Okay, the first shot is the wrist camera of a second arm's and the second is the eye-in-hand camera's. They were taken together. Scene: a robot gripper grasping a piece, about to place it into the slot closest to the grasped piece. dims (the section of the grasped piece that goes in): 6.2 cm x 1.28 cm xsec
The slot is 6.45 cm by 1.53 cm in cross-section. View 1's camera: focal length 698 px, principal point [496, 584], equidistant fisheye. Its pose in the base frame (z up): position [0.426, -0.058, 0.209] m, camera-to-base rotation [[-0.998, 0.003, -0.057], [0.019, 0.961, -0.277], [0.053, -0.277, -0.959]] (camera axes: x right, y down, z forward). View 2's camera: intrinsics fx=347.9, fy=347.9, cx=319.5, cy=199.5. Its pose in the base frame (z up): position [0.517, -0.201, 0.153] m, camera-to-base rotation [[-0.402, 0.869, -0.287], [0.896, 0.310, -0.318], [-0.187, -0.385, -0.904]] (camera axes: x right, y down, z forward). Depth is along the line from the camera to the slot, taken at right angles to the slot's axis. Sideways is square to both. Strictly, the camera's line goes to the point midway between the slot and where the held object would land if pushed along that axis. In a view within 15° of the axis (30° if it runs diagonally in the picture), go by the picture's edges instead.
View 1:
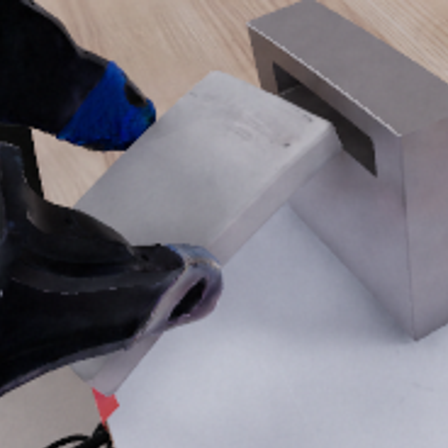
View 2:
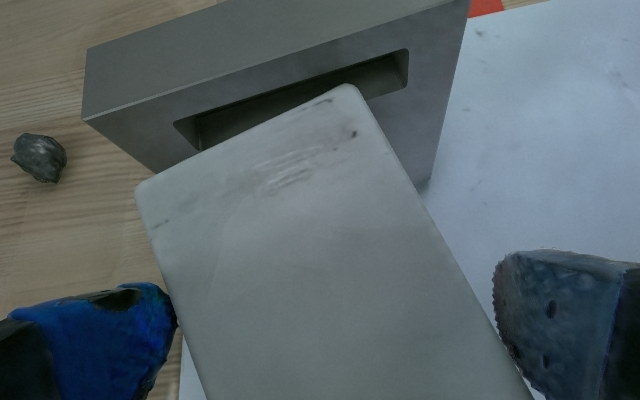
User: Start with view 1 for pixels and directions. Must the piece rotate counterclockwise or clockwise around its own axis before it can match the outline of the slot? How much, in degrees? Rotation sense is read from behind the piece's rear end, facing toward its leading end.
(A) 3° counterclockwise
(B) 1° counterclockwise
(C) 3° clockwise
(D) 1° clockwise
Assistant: A
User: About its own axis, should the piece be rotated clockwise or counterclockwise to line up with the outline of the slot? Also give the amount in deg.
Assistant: counterclockwise, 3°
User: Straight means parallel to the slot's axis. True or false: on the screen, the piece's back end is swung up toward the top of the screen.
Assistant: False
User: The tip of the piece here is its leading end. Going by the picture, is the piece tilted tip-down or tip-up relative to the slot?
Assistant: tip-up
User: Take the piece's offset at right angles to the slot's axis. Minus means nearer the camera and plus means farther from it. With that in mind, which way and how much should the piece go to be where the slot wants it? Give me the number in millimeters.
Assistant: -10 mm
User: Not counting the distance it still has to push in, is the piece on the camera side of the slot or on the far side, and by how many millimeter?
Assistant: On the far side, 10 mm.
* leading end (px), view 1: [277, 103]
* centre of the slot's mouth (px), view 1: [320, 114]
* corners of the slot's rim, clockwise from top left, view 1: [271, 59], [373, 139], [377, 179], [278, 94]
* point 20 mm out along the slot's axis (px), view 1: [263, 140]
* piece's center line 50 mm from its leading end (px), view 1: [162, 211]
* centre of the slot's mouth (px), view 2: [293, 104]
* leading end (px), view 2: [247, 138]
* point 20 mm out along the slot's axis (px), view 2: [308, 165]
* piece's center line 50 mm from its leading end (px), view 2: [330, 318]
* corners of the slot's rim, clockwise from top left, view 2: [169, 122], [409, 45], [407, 87], [198, 152]
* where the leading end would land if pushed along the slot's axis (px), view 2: [243, 115]
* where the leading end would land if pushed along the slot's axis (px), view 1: [299, 93]
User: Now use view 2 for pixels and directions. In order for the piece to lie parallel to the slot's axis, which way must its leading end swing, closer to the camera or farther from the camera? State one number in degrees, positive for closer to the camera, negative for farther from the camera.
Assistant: -10
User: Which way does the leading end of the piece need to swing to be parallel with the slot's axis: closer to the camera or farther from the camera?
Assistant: farther
